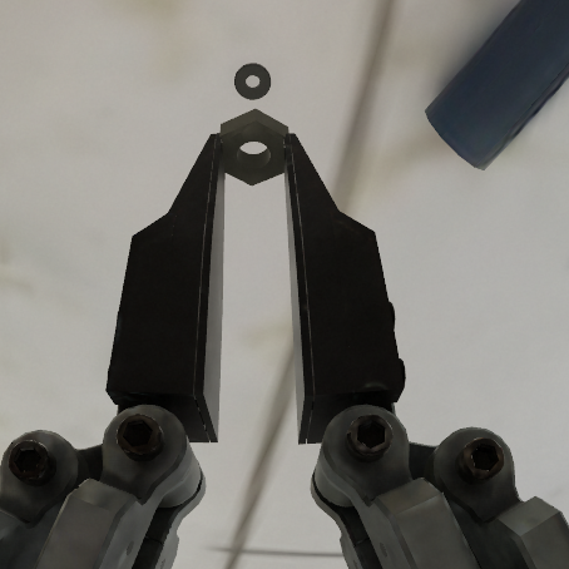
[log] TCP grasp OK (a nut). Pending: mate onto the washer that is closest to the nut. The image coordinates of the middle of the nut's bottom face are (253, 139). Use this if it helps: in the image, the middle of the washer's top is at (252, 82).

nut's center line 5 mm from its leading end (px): (253, 152)
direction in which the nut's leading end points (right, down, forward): [0.02, -0.57, 0.82]
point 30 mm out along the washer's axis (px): (253, 104)
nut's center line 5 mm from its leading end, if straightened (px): (253, 147)
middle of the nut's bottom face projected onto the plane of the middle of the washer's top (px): (251, 69)
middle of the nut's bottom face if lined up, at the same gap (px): (254, 159)
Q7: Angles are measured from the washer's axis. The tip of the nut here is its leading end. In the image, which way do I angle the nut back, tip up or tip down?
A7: Tip down
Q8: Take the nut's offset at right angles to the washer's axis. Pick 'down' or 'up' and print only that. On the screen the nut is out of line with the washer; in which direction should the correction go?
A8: down
